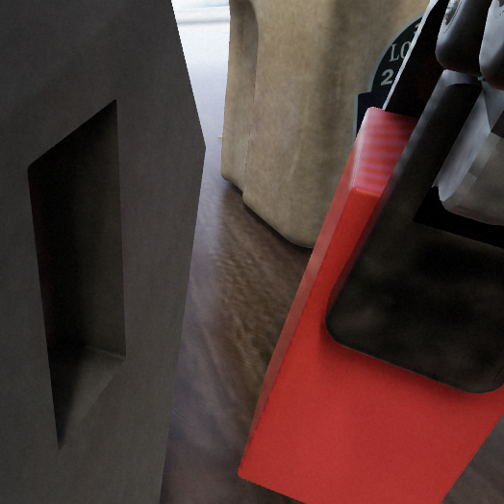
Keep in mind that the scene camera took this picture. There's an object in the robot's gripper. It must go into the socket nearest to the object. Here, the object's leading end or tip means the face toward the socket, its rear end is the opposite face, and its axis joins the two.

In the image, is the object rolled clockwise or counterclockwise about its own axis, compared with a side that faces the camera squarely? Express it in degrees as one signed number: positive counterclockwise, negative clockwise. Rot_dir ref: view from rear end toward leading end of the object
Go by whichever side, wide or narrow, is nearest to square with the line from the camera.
35.5
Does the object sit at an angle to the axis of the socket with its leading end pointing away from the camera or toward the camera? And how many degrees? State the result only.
toward, 11.3°
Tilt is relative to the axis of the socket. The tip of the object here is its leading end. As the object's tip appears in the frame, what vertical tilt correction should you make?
Tip tilted down
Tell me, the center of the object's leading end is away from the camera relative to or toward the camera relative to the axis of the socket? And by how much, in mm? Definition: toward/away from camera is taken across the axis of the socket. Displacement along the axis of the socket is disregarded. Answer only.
away, 1 mm
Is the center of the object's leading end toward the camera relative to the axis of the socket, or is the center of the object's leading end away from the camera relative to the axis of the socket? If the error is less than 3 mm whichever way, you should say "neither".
neither
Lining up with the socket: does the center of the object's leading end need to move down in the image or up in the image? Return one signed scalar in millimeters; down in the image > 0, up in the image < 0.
5
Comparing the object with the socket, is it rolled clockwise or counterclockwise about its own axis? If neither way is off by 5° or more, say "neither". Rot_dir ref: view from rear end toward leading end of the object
neither
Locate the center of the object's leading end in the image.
(298, 302)
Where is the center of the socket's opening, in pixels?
(86, 282)
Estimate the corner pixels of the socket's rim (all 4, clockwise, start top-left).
(26, 167), (116, 97), (126, 358), (58, 452)
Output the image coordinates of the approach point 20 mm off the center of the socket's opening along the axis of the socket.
(187, 306)
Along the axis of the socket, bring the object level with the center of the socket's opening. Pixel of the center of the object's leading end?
(94, 256)
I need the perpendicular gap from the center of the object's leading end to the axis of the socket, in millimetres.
5 mm
